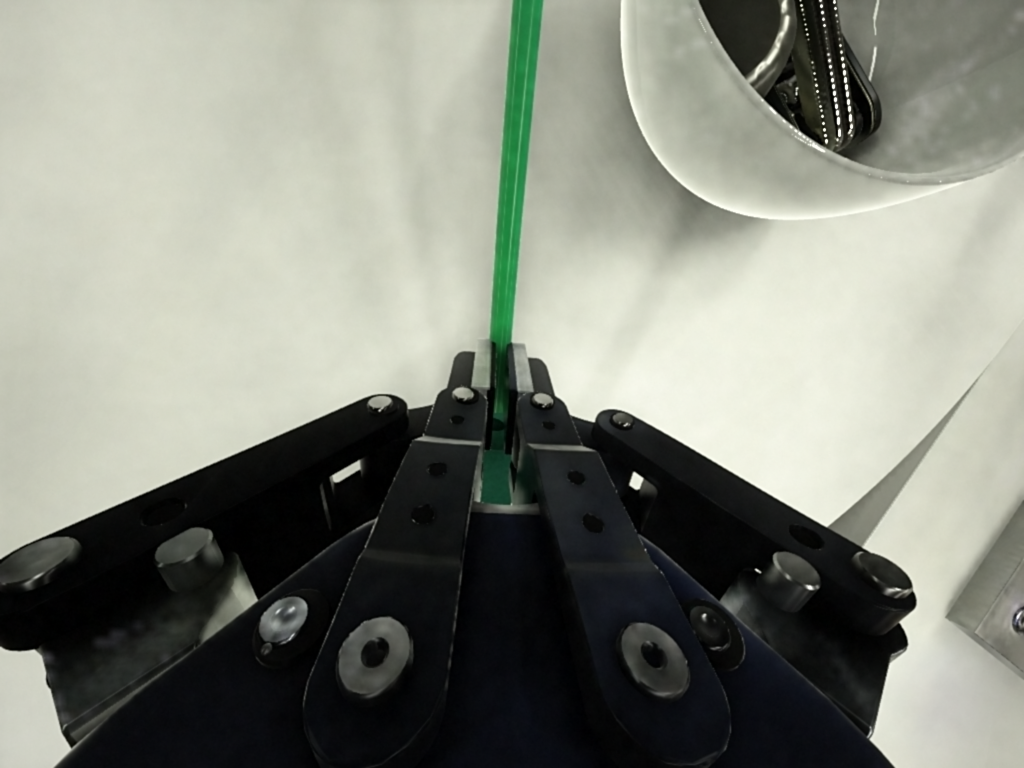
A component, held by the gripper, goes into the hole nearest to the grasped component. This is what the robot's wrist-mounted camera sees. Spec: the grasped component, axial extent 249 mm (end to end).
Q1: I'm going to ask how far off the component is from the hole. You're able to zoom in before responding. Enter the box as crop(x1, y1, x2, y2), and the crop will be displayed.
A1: crop(440, 330, 580, 470)
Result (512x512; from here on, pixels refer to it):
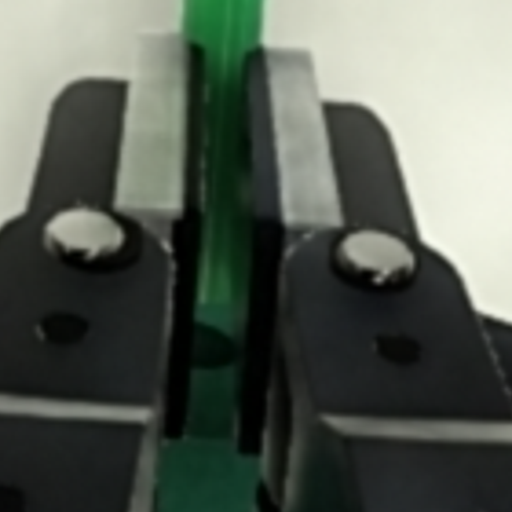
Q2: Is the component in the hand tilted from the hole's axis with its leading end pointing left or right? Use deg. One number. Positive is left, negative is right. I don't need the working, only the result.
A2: -8
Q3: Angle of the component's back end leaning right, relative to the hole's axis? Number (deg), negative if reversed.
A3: -8
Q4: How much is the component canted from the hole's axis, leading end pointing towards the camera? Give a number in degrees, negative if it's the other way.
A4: 2
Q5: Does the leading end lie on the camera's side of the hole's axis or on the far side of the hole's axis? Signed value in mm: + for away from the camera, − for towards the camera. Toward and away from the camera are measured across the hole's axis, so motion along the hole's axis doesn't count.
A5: 0.5
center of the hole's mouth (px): (190, 343)
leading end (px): (202, 287)
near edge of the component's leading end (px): (198, 303)
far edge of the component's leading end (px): (206, 271)
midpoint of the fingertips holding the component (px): (208, 141)
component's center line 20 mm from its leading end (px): (218, 102)
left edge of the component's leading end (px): (164, 282)
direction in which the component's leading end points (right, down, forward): [-0.10, 0.93, 0.35]
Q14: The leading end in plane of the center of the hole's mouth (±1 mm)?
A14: no
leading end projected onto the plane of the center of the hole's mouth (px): (189, 340)
